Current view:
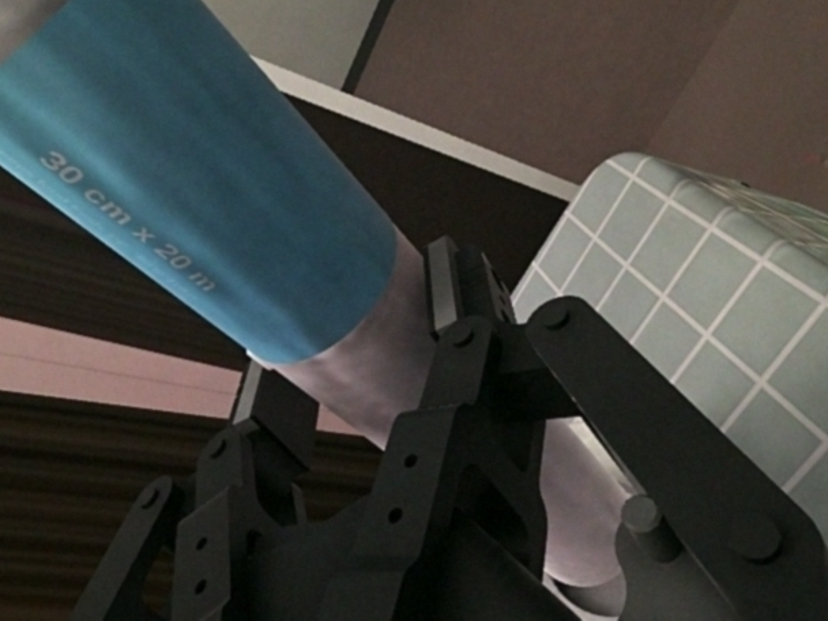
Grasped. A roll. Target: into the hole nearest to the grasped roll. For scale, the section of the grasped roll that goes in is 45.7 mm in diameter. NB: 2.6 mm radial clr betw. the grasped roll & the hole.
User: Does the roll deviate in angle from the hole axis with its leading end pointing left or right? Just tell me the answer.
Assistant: right
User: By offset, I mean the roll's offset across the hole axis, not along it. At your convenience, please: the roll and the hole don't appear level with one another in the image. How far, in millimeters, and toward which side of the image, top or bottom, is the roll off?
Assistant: Toward the top, 4.1 mm
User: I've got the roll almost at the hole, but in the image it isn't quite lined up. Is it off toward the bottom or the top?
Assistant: top
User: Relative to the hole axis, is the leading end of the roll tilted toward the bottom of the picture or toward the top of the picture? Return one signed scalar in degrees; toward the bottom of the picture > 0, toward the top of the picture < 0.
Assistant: +1.2
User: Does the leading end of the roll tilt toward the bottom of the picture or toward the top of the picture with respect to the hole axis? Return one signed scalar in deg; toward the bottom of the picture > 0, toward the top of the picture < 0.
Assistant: +1.2
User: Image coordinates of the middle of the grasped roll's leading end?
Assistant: (580, 525)
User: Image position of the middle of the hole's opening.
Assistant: (602, 547)
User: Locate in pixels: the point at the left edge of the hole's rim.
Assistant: (541, 556)
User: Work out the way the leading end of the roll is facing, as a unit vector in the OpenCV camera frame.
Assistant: [0.56, 0.60, 0.58]
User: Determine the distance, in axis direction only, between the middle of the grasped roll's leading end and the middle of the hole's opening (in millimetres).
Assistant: 16.3 mm
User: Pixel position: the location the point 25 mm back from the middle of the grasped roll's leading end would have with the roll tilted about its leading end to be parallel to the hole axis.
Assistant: (566, 504)
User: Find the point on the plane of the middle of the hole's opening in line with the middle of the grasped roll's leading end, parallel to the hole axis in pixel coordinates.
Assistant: (589, 538)
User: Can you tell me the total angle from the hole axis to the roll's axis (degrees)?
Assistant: 7.2 deg
